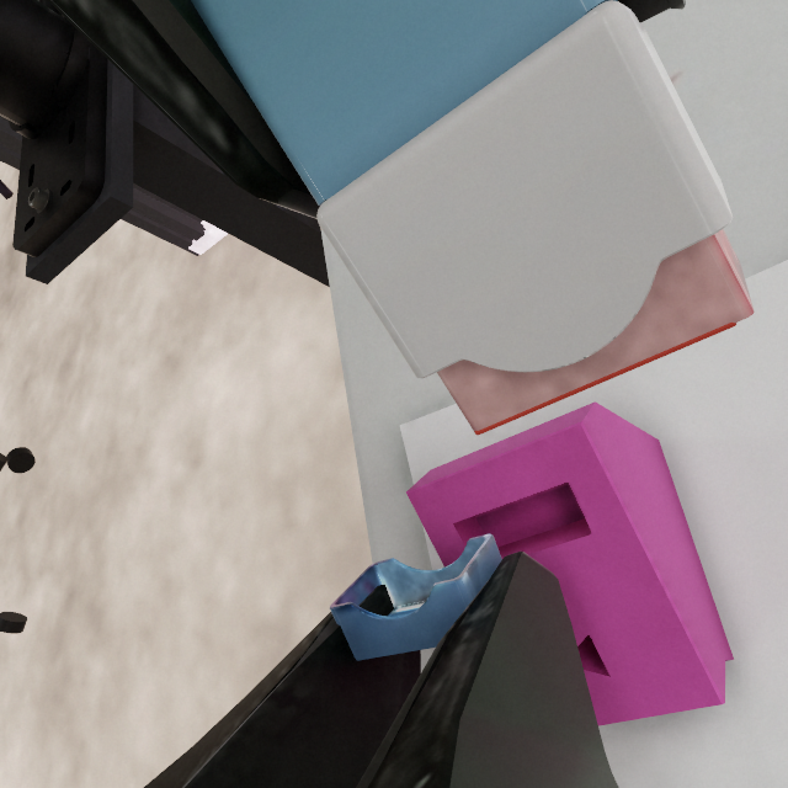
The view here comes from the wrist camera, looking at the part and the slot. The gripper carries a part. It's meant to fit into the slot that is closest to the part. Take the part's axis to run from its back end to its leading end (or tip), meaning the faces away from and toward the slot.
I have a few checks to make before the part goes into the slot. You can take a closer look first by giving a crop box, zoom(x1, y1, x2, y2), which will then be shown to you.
zoom(290, 340, 700, 750)
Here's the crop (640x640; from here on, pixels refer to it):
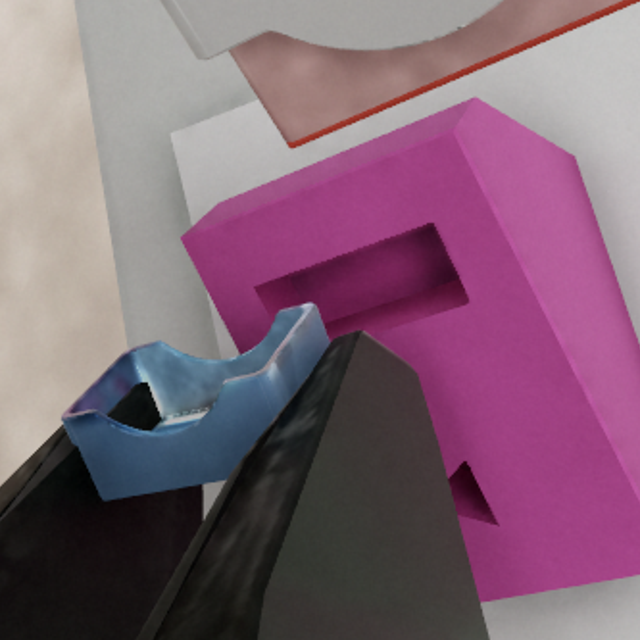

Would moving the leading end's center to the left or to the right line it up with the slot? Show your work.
Leading end at (235, 365), slot at (358, 294)
Gap along the axis ≈ 21.4 mm
Pushed straight in, it lands at (299, 282)
Its miss has a component of 60.9 px to the left
Scale that way ≈ 8.28 px/mm
Offset = 60.9 / 8.28 = 7.4 mm
=> Right

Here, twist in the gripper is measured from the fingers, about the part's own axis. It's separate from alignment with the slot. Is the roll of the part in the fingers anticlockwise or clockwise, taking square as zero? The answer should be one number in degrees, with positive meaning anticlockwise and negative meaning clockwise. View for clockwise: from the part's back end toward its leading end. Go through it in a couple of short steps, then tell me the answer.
Across its leading end, its midline runs from (218, 325) to (252, 405)
Square in the fingers, that would run from (218, 324) to (252, 405)
So it's rolled about 0°
=> 0

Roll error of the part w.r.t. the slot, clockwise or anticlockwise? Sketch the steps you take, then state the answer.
Across its leading end, its midline runs from (218, 325) to (252, 405)
Matched to the slot, that would run from (215, 325) to (255, 404)
So it's rolled about 4° clockwise
=> Clockwise

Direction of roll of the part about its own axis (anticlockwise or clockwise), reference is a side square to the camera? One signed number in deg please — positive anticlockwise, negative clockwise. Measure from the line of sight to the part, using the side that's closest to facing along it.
-33

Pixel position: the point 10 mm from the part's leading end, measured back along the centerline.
(198, 413)

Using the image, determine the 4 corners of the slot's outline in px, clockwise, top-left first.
(253, 286), (433, 221), (473, 302), (291, 360)

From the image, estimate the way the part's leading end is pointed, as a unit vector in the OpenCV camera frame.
[0.42, -0.24, 0.88]

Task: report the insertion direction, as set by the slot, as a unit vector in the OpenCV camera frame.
[0.42, -0.24, 0.88]

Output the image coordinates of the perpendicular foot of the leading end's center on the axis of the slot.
(303, 380)
